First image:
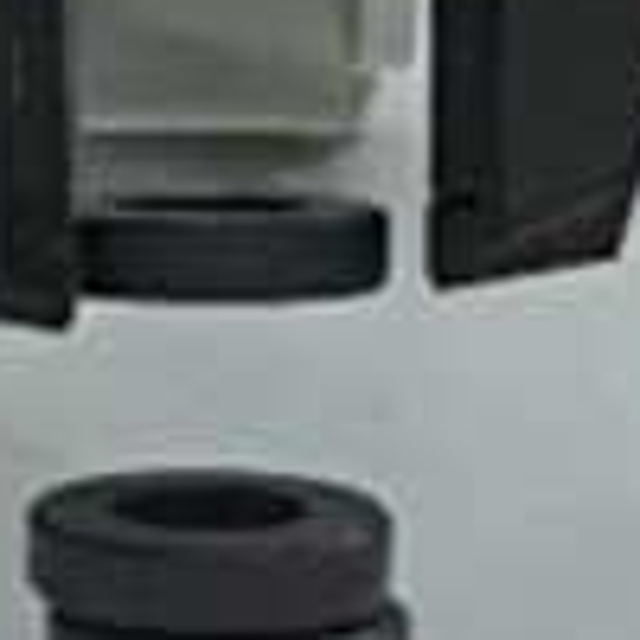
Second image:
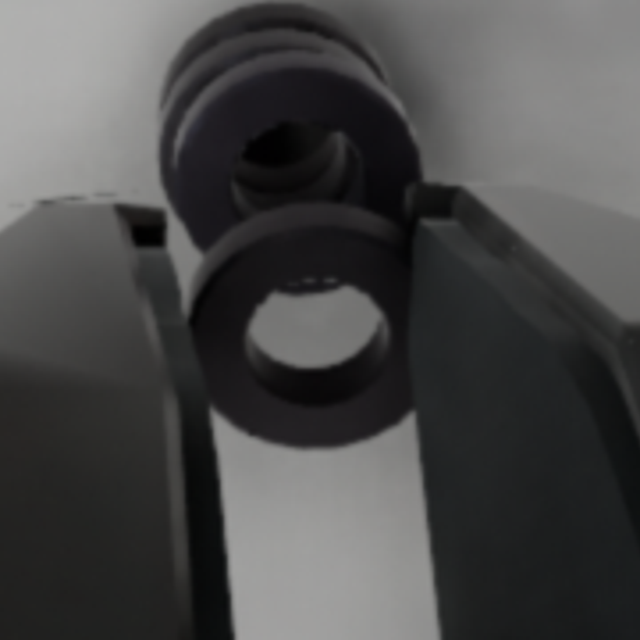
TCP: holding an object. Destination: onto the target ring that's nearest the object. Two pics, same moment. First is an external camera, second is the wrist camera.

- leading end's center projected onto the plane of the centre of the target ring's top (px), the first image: (203, 484)
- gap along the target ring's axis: 5 mm
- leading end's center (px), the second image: (312, 310)

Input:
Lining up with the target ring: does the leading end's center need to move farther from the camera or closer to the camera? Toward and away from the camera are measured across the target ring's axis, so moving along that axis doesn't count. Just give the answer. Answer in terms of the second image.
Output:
closer

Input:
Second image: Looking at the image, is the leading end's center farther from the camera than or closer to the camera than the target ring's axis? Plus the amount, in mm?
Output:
farther, 2 mm
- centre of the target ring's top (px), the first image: (209, 506)

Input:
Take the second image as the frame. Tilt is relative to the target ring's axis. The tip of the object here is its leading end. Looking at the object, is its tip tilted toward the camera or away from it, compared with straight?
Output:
toward

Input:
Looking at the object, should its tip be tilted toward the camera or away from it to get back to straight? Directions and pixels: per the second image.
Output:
away
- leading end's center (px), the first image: (206, 287)
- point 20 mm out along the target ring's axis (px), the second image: (346, 462)
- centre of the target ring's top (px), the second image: (298, 186)
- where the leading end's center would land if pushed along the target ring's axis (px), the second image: (301, 245)
